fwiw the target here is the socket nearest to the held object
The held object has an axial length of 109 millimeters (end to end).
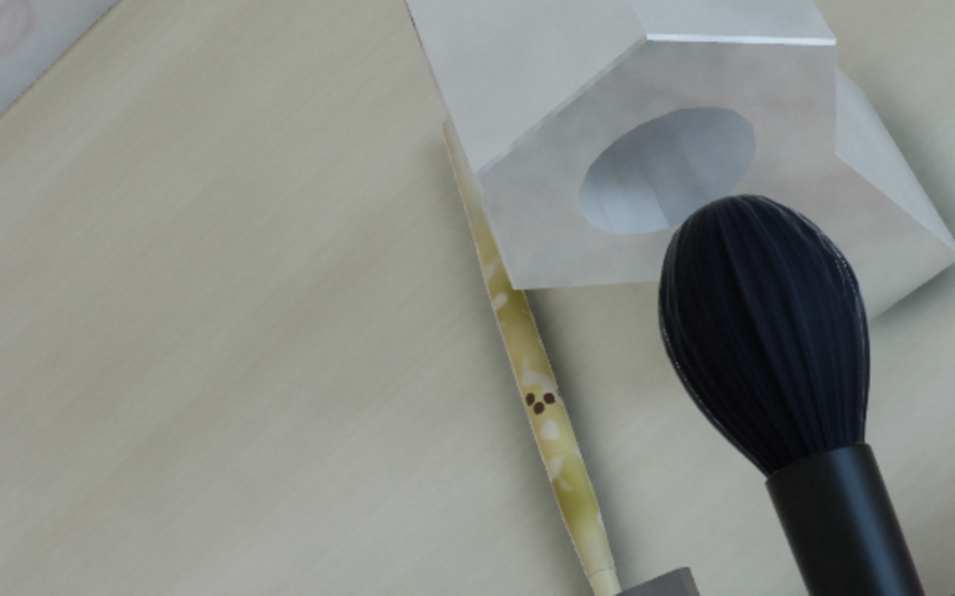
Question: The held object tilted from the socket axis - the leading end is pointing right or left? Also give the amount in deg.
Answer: Right, 5°
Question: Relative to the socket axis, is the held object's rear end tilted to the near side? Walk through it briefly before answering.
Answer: If it were straight, the held object would be seen about 58° from end-on
It's seen about 69° from end-on
Its rear end leans 69 - 58 = 11° to the far side, so its leading end points to the near side
Answer: No
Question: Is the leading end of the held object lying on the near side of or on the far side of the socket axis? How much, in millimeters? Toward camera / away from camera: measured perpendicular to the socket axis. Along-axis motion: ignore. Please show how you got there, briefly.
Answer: Leading end at (717, 205), socket at (669, 172)
Gap along the axis ≈ 12.0 mm
Pushed straight in, it lands at (685, 142)
Its miss has a component of 20.0 px to the near side
Scale that way ≈ 3.86 px/mm
Offset = 20.0 / 3.86 = 5.2 mm
Answer: Near side, 5.2 mm
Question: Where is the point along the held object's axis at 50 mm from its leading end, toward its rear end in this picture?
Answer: (851, 553)
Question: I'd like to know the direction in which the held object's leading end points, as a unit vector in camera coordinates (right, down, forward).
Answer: [-0.31, -0.86, 0.40]
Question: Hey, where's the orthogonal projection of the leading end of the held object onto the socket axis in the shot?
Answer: (700, 236)
